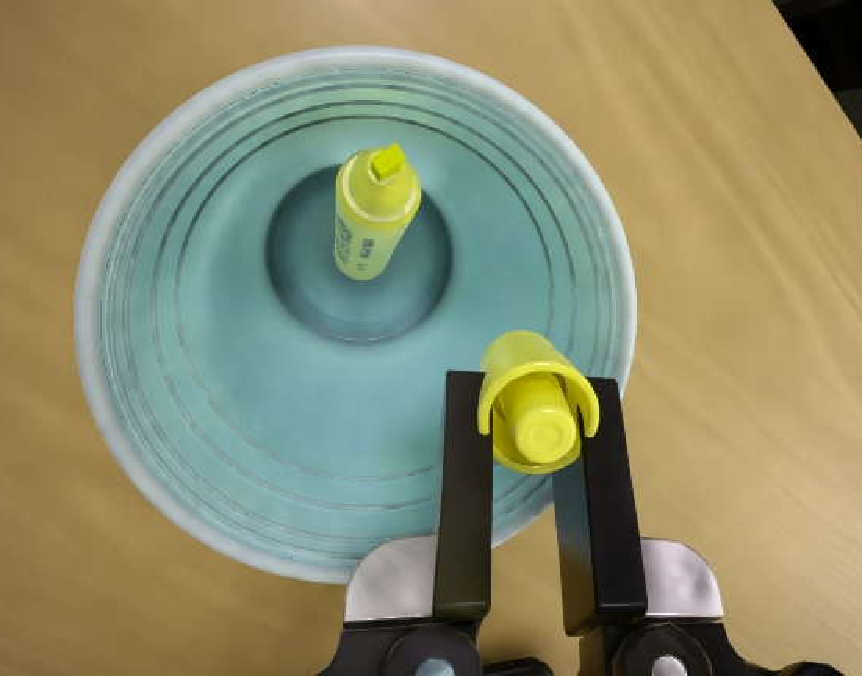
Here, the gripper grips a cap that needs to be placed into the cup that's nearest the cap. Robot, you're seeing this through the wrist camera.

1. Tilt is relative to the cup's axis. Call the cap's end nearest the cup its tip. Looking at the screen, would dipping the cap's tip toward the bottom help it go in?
Yes
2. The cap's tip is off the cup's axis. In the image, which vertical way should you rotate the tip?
Down
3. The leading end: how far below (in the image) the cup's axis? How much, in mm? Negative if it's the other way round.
+6
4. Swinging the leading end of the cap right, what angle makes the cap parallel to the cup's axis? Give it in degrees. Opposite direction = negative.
-8.8
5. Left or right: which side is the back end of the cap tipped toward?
Left
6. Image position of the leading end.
[519, 368]
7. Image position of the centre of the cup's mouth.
[391, 346]
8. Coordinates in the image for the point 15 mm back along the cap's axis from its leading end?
[531, 400]
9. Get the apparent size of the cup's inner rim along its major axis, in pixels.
535
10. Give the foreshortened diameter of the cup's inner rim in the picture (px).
506
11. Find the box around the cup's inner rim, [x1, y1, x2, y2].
[91, 65, 626, 575]
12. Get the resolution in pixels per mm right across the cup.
5.8
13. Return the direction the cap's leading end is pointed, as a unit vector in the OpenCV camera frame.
[-0.15, -0.30, 0.94]
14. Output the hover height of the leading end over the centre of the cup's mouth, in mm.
2
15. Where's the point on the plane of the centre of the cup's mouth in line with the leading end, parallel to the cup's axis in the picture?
[516, 364]
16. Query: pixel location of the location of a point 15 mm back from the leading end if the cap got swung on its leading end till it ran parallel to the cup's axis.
[545, 396]
